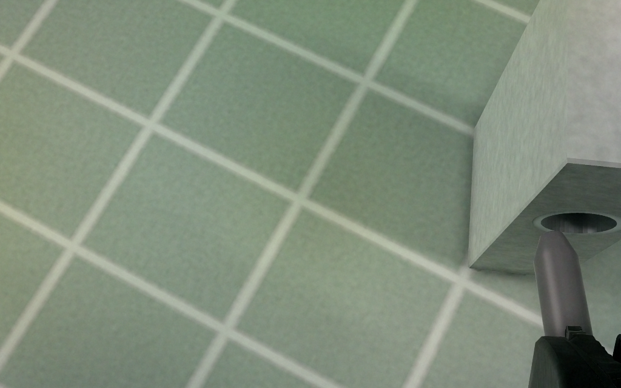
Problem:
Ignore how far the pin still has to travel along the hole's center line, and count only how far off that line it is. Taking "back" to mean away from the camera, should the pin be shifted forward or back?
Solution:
back
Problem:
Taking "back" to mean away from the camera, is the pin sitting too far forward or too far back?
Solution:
too far forward
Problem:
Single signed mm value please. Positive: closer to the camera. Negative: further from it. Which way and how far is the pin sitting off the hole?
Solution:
5.0
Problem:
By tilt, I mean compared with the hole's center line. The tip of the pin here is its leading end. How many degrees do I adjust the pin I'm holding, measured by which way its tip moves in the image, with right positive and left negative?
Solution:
9°
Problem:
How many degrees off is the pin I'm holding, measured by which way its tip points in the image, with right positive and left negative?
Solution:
-9°
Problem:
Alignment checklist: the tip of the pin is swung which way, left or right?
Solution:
left
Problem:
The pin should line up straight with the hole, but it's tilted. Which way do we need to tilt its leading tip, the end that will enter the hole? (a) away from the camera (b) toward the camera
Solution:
b
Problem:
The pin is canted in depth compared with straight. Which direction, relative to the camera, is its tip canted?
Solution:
Away from the camera
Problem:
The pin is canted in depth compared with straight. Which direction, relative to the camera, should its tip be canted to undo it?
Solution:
Toward the camera
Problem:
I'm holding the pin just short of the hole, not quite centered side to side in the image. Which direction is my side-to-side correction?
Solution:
Rightward.
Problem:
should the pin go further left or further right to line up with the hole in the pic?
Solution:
further right
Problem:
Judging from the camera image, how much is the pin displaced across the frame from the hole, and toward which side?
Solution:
4.8 mm toward the left
